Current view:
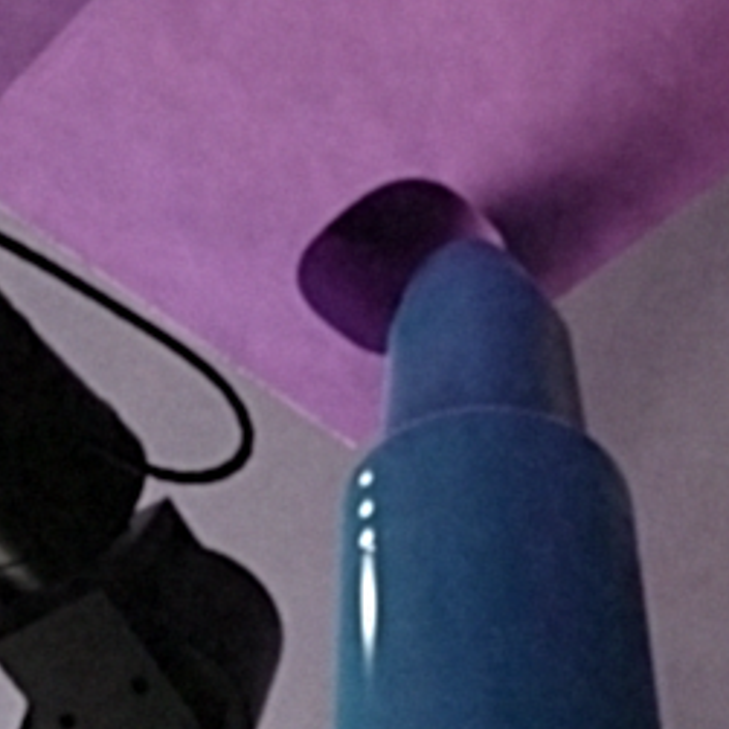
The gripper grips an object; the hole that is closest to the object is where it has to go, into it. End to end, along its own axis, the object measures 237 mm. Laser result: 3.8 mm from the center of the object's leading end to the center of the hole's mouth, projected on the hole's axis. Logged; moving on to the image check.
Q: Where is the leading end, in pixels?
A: [479, 295]

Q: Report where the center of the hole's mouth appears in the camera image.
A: [404, 274]

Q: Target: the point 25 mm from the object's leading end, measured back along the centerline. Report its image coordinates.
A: [486, 441]

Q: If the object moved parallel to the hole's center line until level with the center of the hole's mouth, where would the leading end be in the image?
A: [473, 274]

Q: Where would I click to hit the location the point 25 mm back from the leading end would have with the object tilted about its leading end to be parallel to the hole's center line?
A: [526, 444]

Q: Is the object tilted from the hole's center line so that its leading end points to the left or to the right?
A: Right

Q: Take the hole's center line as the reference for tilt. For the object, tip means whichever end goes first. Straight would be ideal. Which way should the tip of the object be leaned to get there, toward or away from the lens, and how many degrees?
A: Toward the lens, 4.7°

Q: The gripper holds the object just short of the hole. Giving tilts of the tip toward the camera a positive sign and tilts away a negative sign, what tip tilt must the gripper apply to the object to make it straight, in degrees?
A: +4.7°

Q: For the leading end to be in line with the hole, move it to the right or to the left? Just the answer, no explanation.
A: Left

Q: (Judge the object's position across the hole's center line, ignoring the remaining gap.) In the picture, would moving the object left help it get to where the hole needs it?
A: Yes

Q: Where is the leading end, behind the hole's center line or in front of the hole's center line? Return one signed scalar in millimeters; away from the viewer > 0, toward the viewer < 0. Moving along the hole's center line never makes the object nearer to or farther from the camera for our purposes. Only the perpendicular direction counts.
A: 3.0
